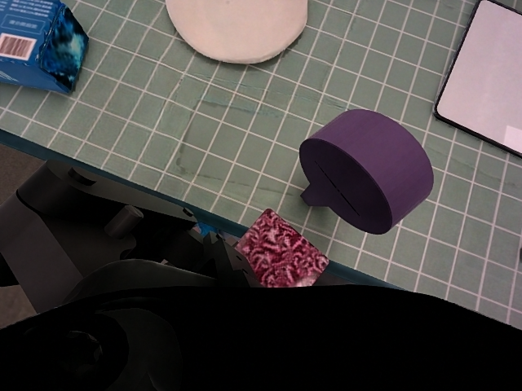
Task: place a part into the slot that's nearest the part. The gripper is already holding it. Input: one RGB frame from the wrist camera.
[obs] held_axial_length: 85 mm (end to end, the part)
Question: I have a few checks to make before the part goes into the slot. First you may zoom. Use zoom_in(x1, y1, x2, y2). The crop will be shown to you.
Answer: zoom_in(230, 100, 470, 340)
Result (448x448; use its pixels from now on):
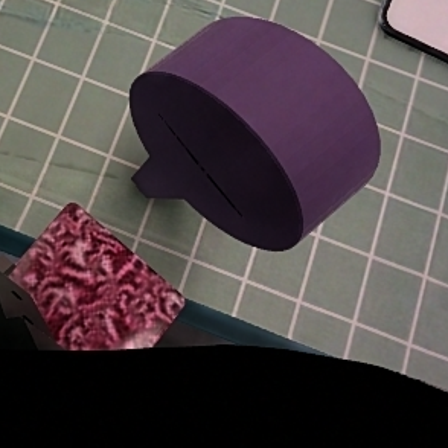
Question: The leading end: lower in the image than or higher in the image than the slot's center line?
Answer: lower
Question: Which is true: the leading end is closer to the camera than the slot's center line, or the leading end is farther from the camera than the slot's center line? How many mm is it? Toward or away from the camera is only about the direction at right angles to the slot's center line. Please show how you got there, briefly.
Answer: Leading end at [129, 248], slot at [199, 165]
Gap along the axis ≈ 47.3 mm
Pushed straight in, it lands at [224, 171]
Its miss has a component of 14.6 px closer to the camera
Scale that way ≈ 1.08 px/mm
Offset = 14.6 / 1.08 = 13.5 mm
=> 13.5 mm closer
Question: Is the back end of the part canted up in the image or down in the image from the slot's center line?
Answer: down
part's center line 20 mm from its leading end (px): [94, 291]
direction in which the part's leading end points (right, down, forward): [0.65, -0.75, 0.12]
